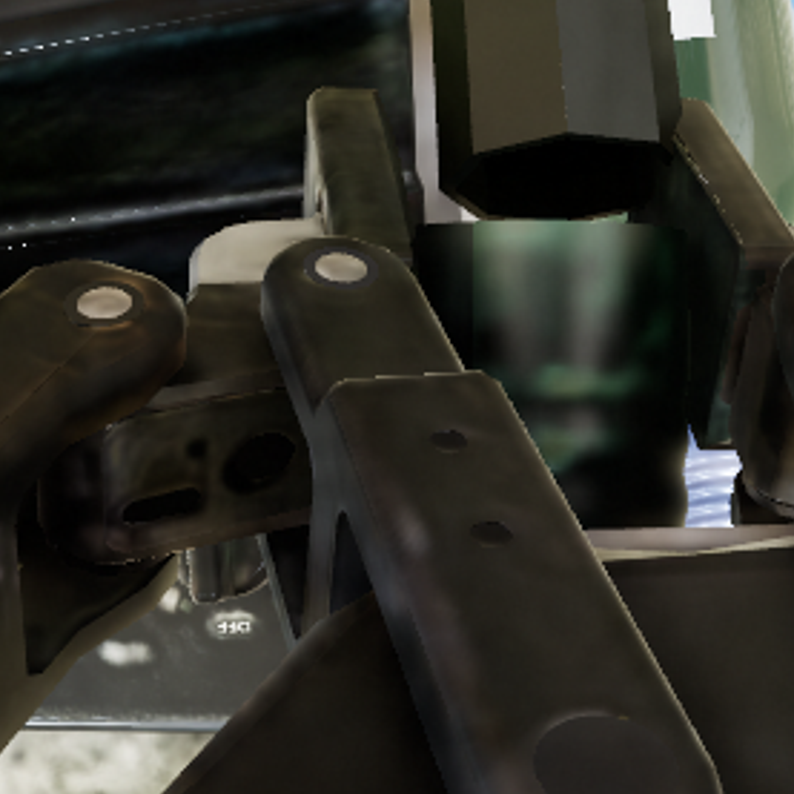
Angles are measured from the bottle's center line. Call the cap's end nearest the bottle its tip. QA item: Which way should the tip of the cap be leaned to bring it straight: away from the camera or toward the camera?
The tip should be leaned 14° away from the camera.

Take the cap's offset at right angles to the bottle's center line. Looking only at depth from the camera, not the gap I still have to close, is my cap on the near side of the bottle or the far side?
It's on the near side.

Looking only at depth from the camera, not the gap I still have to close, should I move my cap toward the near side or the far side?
Toward the far side.

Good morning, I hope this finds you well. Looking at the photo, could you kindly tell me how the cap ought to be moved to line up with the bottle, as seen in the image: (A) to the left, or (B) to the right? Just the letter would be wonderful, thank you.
B

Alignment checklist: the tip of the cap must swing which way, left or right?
left

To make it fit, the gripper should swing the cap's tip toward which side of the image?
Left

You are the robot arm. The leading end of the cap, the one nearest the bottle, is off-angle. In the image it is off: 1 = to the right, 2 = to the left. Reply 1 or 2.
1
